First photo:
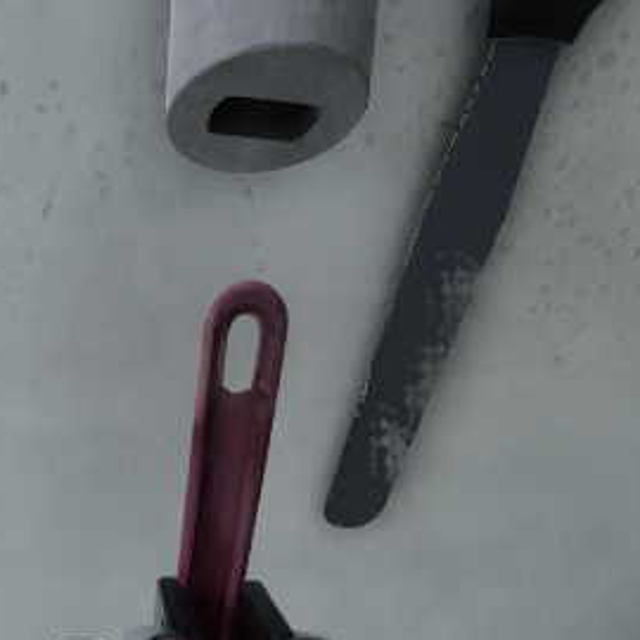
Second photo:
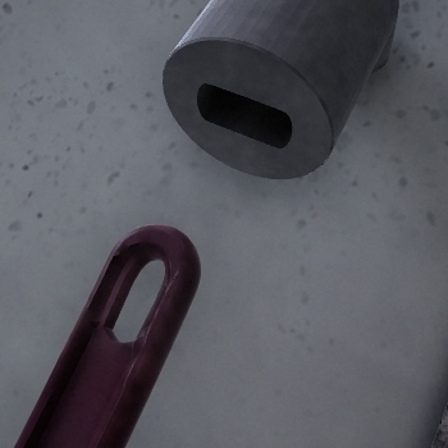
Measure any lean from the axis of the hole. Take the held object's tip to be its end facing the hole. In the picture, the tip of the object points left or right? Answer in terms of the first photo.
right
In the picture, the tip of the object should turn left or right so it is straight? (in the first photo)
left
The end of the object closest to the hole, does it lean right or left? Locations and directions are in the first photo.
It leans right.
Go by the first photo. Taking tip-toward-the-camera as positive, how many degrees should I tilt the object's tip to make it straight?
-14 degrees
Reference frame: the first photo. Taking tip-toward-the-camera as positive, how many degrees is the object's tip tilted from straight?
14 degrees
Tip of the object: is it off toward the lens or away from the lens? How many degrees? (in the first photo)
Toward the lens, 14°
